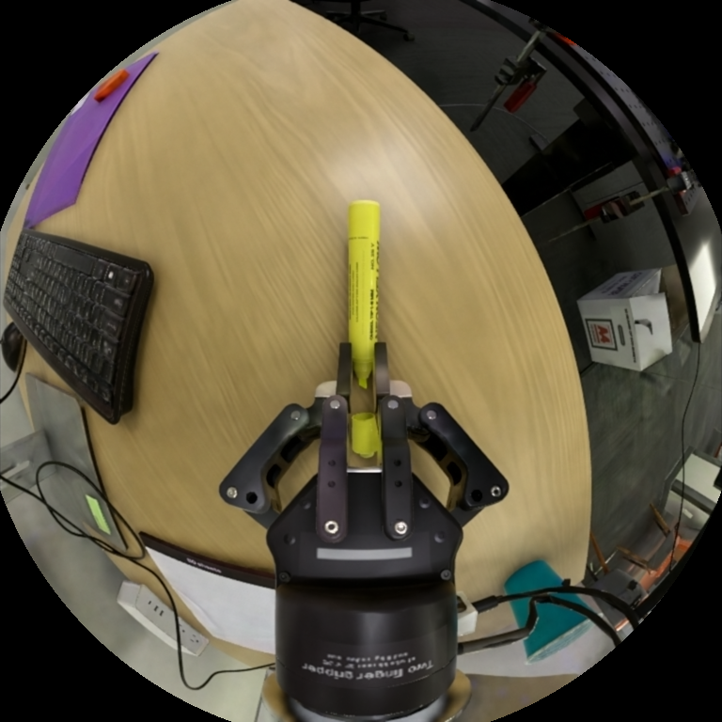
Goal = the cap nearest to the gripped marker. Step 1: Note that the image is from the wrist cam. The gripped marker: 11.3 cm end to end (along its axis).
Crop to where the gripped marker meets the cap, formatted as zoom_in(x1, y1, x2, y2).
zoom_in(300, 320, 420, 440)
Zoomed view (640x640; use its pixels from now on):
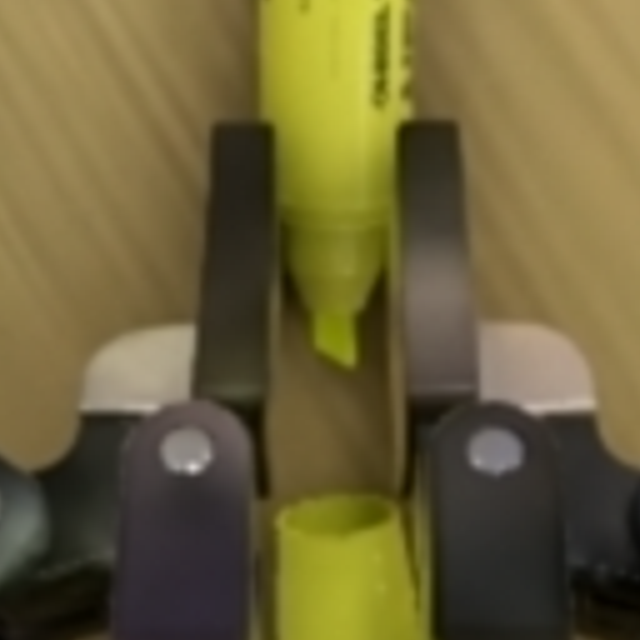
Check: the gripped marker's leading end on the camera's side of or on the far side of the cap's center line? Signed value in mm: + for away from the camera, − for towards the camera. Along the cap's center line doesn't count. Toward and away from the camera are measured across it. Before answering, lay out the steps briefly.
Leading end at (341, 362), cap at (337, 515)
Gap along the axis ≈ 17.6 mm
Pushed straight in, it lands at (354, 499)
Its miss has a component of 14.2 px away from the camera
Scale that way ≈ 2.73 px/mm
Offset = 14.2 / 2.73 = 5.2 mm
Answer: 5.2
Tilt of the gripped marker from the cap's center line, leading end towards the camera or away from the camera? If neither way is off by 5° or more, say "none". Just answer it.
away
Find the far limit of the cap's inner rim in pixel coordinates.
(336, 497)
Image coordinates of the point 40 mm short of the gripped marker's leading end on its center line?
(345, 36)
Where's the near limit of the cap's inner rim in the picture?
(339, 534)
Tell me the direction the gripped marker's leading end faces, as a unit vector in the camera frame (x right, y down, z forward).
[-0.01, 0.94, 0.34]
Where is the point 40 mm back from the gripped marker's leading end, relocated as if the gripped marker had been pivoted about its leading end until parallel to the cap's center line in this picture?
(310, 29)
